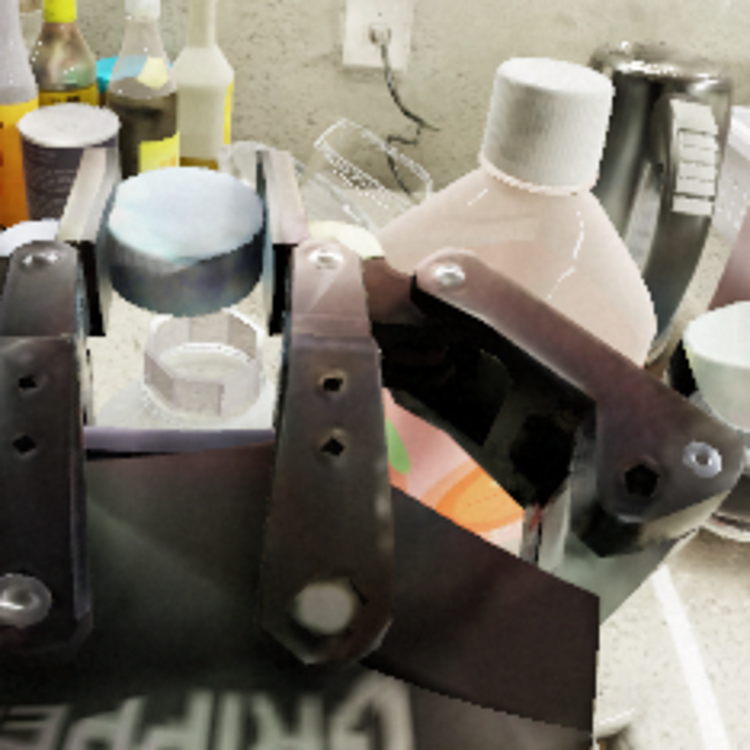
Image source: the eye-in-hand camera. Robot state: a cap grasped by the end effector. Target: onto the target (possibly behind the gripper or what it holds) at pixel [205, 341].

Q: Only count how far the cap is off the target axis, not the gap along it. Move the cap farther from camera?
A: No
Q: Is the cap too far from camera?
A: Yes
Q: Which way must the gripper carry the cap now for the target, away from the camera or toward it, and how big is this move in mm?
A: Toward the camera, 2.1 mm.
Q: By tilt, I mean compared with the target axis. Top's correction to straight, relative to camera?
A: 4.8° away from the camera.
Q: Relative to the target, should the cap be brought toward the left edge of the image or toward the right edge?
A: It should be brought toward the right edge.
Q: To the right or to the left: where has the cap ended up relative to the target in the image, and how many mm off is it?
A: To the left, 4.8 mm
